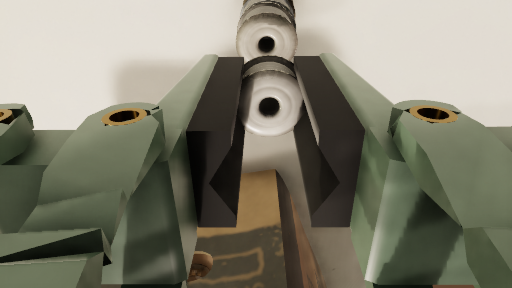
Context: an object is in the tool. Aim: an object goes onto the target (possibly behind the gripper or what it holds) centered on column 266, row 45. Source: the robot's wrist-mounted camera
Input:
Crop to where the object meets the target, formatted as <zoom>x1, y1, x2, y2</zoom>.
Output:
<zoom>200, 0, 350, 150</zoom>
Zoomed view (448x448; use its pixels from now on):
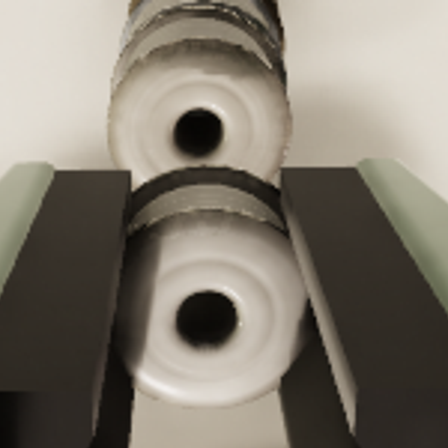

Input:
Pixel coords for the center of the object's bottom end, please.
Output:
(205, 262)

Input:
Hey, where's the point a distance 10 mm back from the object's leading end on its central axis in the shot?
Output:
(206, 310)

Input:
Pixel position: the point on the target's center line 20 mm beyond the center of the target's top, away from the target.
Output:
(202, 218)

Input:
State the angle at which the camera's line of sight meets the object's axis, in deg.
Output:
27 degrees

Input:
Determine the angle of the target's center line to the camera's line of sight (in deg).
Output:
25 degrees

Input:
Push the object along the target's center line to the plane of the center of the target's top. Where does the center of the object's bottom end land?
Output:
(200, 167)

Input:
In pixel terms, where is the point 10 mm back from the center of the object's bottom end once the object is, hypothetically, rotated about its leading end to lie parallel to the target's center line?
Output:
(207, 317)

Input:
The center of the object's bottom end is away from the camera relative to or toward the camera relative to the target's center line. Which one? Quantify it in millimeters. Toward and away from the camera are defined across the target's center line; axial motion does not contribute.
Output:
Away, 4 mm

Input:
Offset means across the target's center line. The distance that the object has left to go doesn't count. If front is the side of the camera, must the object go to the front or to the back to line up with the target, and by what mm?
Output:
To the front, 4 mm.

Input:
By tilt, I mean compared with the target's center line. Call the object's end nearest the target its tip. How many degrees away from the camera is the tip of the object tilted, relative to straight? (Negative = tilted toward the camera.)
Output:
4°

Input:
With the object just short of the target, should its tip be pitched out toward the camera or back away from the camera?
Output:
Out toward the camera
